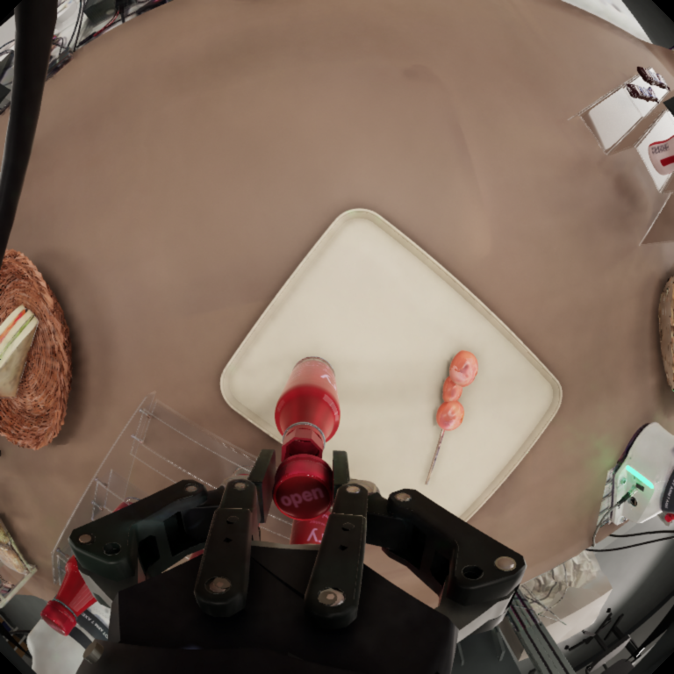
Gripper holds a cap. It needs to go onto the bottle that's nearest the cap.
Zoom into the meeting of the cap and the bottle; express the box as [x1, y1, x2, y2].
[250, 440, 350, 540]
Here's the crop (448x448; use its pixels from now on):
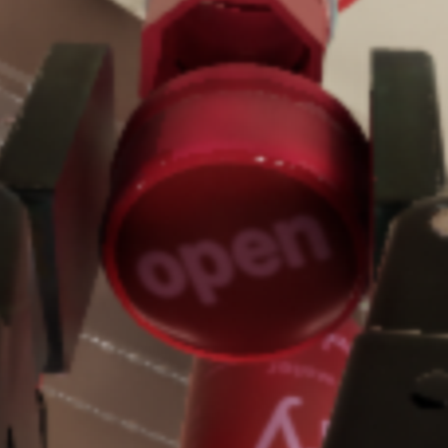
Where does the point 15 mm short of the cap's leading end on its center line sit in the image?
(236, 250)
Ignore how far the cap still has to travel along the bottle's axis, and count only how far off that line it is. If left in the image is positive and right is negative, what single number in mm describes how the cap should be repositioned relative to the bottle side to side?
+3.1 mm
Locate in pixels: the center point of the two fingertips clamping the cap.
(249, 135)
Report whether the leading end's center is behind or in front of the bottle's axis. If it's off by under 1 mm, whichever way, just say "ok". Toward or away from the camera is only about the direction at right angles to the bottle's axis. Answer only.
Behind
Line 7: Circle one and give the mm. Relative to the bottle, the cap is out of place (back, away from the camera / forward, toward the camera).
Back, away from the camera, 2.9 mm
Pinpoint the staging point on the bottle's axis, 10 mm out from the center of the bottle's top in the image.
(225, 111)
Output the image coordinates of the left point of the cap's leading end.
(113, 159)
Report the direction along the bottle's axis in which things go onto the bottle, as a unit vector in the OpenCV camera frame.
[-0.04, -0.10, 0.99]
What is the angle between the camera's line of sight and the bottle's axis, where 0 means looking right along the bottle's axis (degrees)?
28°
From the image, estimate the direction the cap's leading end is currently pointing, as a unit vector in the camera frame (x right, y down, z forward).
[-0.04, -0.09, 1.00]
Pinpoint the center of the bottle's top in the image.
(230, 73)
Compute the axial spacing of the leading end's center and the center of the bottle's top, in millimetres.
19.7 mm
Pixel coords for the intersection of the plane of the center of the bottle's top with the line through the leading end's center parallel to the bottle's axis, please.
(253, 96)
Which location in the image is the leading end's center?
(244, 178)
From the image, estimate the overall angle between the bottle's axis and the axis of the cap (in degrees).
1°
